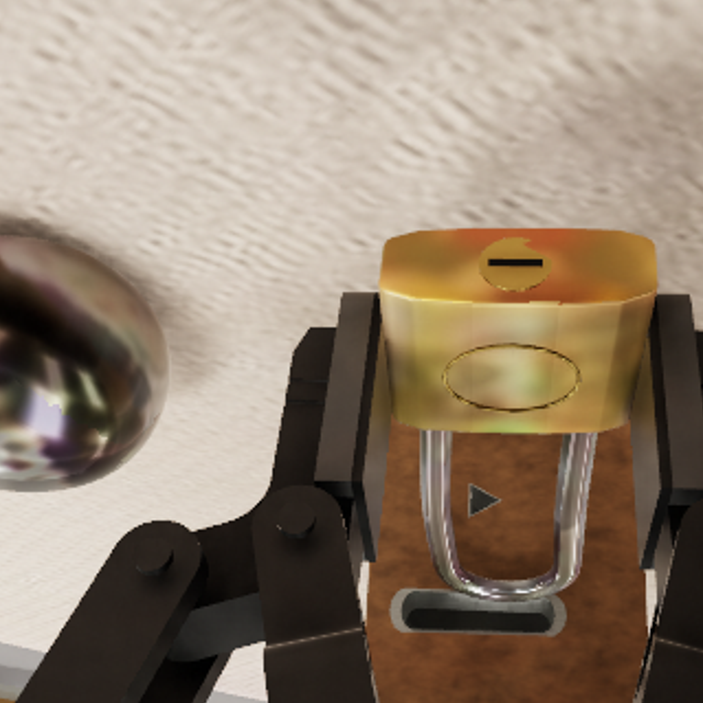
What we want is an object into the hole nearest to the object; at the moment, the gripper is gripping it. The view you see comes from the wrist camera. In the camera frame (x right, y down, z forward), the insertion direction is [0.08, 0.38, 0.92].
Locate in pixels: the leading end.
[506, 597]

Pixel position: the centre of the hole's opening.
[477, 611]

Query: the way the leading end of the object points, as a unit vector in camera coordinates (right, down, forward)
[0.07, 0.54, 0.84]

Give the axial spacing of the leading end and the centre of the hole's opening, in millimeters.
12 mm

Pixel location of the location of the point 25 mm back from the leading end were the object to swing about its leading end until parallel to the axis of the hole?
[508, 559]

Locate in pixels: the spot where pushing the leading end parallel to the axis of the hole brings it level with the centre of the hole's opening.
[505, 613]

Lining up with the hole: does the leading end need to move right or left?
left

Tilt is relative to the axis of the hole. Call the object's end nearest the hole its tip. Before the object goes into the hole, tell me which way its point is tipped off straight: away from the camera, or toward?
Toward

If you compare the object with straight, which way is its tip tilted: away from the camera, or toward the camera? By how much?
Toward the camera, 10 degrees

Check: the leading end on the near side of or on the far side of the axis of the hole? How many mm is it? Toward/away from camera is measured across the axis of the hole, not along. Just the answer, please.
0 mm
